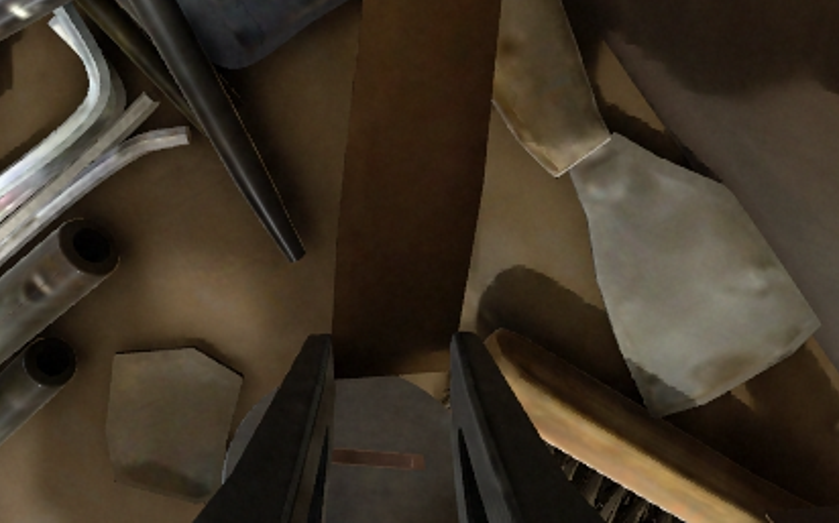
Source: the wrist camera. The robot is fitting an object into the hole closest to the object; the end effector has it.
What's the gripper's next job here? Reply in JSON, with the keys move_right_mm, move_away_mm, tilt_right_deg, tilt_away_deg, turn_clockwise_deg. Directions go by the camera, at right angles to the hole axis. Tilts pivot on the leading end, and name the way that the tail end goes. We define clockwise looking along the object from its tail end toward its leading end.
{"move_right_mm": -6.4, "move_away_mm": 2.6, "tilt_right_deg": 0, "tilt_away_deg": 15, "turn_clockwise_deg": 6}

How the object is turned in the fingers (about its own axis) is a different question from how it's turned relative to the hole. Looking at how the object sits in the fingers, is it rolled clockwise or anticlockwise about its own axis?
Anticlockwise
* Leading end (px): (390, 374)
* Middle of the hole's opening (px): (353, 457)
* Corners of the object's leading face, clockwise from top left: (329, 372), (448, 367), (451, 376), (329, 381)
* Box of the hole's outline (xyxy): [293, 445, 412, 468]
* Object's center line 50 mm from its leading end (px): (411, 170)
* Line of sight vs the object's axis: 34°
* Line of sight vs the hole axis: 42°

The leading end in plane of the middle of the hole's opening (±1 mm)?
No
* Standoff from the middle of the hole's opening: 25 mm
